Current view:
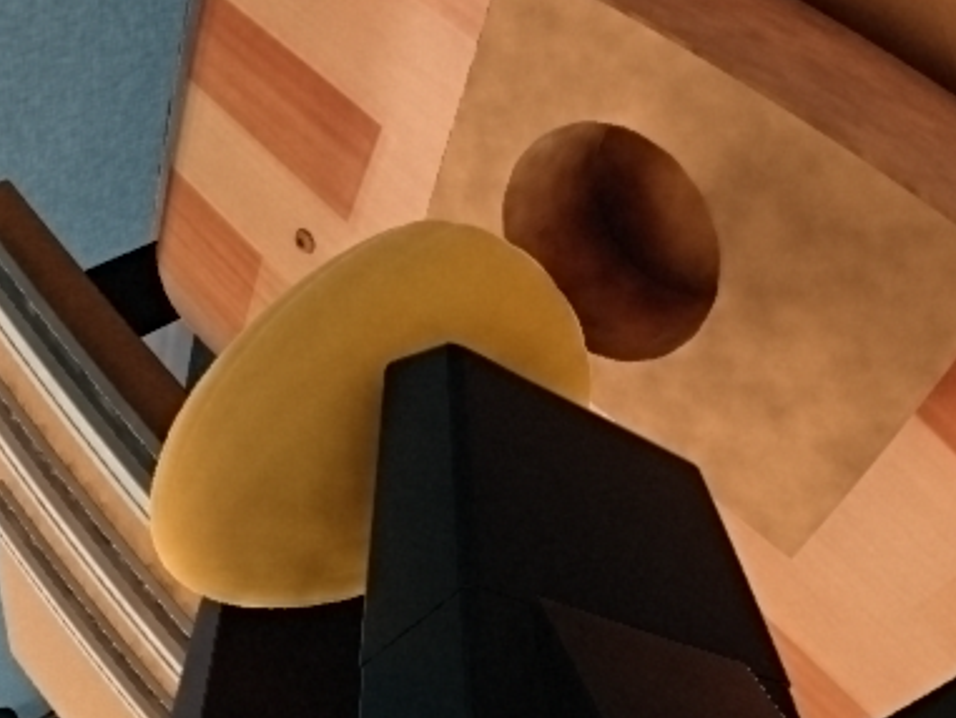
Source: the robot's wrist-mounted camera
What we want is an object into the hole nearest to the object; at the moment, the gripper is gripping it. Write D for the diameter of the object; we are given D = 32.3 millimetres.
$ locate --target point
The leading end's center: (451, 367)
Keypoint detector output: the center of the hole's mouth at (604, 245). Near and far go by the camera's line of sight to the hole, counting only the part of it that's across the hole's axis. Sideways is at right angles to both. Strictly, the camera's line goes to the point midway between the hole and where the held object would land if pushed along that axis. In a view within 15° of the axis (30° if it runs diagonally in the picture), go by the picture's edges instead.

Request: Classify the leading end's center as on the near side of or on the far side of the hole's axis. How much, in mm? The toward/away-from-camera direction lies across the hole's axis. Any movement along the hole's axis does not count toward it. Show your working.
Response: Leading end at (451, 367), hole at (604, 245)
Gap along the axis ≈ 32.3 mm
Pushed straight in, it lands at (605, 268)
Its miss has a component of 11.2 px to the far side
Scale that way ≈ 6.03 px/mm
Offset = 11.2 / 6.03 = 1.9 mm
=> far side, 1.9 mm

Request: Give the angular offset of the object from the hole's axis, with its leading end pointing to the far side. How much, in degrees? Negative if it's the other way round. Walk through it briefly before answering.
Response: If it were straight, the object would be seen about 48° from end-on
It's seen about 35° from end-on
Its back end leans 48 - 35 = 13° to the near side, so its leading end points to the far side
=> 13
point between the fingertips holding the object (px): (412, 493)
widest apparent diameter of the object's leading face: 300 px
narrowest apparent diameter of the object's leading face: 248 px
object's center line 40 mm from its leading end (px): (198, 535)
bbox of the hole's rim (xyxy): [502, 122, 719, 361]
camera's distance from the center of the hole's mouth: 12.2 cm
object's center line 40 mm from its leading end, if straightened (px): (149, 563)
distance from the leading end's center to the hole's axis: 3.2 mm
